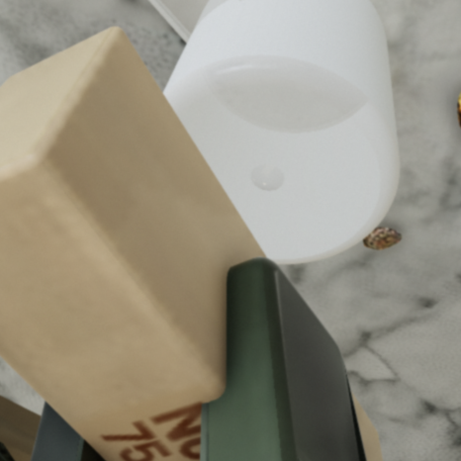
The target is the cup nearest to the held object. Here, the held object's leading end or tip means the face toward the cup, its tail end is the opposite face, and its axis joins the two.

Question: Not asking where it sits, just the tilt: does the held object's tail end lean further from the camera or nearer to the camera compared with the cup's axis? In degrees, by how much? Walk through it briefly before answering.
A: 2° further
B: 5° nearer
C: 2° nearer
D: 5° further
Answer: If it were straight, the held object would be seen about 51° from end-on
It's seen about 46° from end-on
Its tail end leans 51 - 46 = 5° nearer to the camera, so its leading end points further from the camera
Answer: B
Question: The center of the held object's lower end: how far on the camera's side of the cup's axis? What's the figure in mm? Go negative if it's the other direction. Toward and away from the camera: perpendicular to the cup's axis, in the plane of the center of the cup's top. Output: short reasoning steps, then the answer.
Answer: Leading end at (226, 285), cup at (266, 180)
Gap along the axis ≈ 24.8 mm
Pushed straight on, it lands at (252, 167)
Its miss has a component of 9.6 px nearer to the camera
Scale that way ≈ 4.57 px/mm
Offset = 9.6 / 4.57 = 2.1 mm
Answer: 2.1
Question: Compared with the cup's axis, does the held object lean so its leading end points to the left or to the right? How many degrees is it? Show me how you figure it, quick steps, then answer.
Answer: Leading end at (226, 285)
10 mm back along its center line: (221, 350)
If it were straight, that would be at (211, 353)
The difference has a component of 9.5 px to the right
At about 8.58 px/mm, that's 9.5 / 8.58 = 1.1 mm
Its tail end leans asin(1.1 / 10) = 6° that way, so its leading end points to the left
Answer: Left, 6°
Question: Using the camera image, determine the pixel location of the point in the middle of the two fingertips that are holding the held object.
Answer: (213, 340)
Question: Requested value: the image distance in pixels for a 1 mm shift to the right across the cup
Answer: 5.9
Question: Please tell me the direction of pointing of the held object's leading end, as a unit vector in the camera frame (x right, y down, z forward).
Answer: [0.01, -0.45, 0.89]
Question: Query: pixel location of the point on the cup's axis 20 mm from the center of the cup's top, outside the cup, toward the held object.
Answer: (249, 272)
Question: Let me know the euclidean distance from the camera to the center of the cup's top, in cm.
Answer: 9.8 cm
